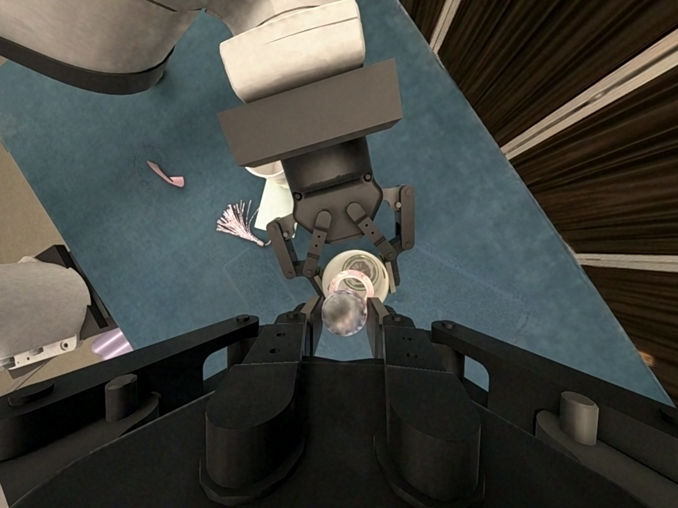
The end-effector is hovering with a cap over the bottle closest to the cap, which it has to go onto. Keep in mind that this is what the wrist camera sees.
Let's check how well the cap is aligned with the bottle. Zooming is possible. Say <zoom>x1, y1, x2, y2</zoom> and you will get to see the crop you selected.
<zoom>290, 250, 390, 350</zoom>
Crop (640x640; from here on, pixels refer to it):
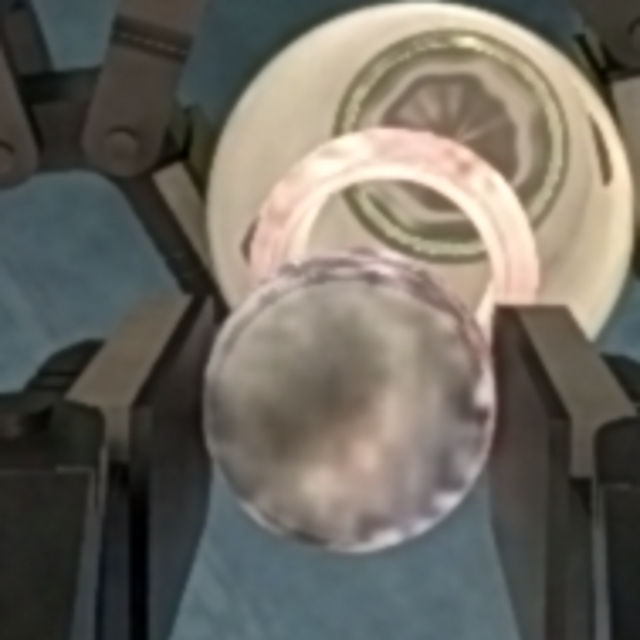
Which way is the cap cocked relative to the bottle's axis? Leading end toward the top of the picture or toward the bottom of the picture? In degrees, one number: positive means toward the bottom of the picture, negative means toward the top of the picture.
0
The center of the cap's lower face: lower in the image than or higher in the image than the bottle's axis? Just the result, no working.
lower
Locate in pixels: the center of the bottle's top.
(387, 283)
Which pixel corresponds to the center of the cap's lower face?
(352, 388)
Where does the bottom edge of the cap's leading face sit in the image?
(352, 529)
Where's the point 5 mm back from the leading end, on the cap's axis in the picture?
(352, 403)
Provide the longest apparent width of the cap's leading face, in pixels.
286
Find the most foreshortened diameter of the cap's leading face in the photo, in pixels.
280
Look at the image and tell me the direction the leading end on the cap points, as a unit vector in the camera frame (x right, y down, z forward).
[0.03, -0.03, 1.00]
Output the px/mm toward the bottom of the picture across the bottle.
9.7
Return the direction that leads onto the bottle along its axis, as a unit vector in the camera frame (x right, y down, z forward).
[0.07, -0.03, 1.00]
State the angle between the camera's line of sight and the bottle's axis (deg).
12
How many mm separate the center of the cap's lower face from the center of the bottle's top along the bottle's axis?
Unclear when looking along the axis: roughly 0 to 10 mm. A side view would help.
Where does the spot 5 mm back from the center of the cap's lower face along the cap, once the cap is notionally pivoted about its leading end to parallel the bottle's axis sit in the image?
(350, 403)
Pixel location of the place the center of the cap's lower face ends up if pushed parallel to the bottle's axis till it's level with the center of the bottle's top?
(354, 372)
